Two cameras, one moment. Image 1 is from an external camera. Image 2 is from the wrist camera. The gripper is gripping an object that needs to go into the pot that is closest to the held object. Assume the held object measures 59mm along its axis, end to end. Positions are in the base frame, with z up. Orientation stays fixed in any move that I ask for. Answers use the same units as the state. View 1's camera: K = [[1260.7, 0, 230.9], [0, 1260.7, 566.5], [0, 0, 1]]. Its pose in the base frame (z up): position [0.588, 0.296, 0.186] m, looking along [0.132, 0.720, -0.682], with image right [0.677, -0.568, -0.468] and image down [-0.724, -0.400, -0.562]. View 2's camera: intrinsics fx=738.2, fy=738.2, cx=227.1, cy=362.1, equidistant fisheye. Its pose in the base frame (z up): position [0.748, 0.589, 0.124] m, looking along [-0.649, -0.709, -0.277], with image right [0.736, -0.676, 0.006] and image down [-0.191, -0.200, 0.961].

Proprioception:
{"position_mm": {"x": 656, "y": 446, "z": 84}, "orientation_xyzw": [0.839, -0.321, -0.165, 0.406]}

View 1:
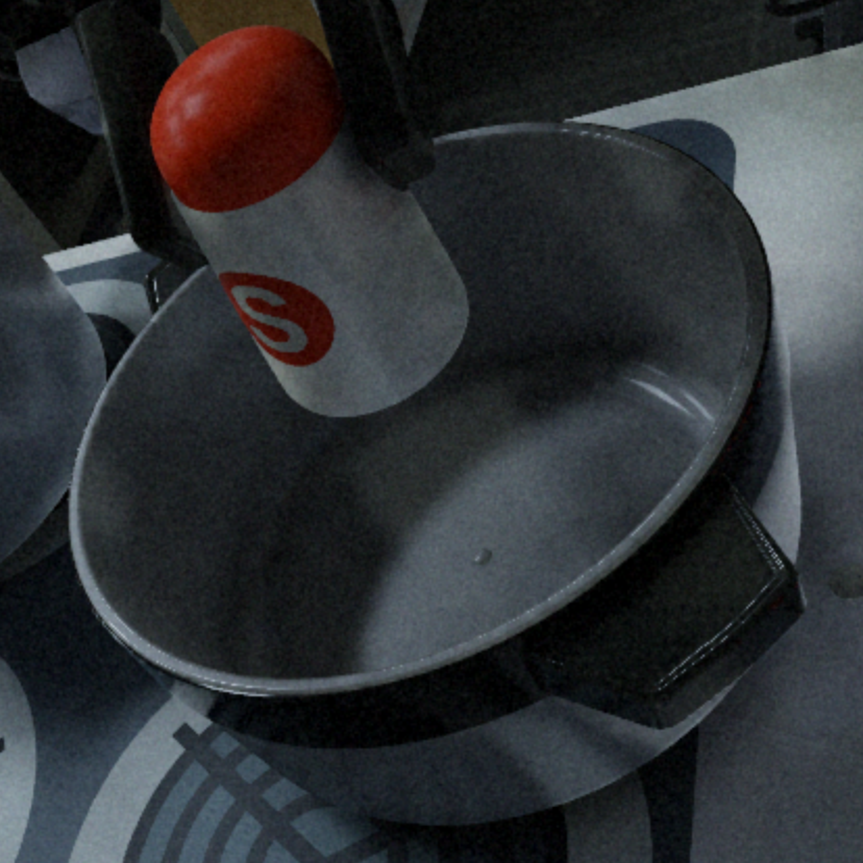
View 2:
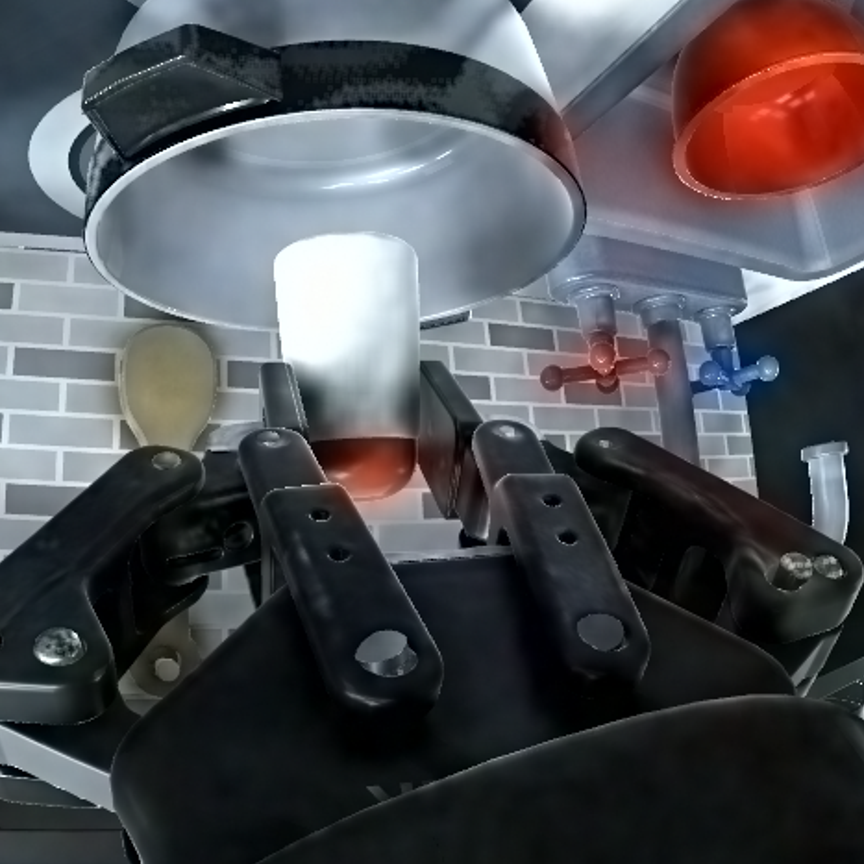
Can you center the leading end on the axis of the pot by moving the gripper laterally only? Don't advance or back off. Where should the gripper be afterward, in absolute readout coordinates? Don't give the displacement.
{"x": 652, "y": 443, "z": 84}
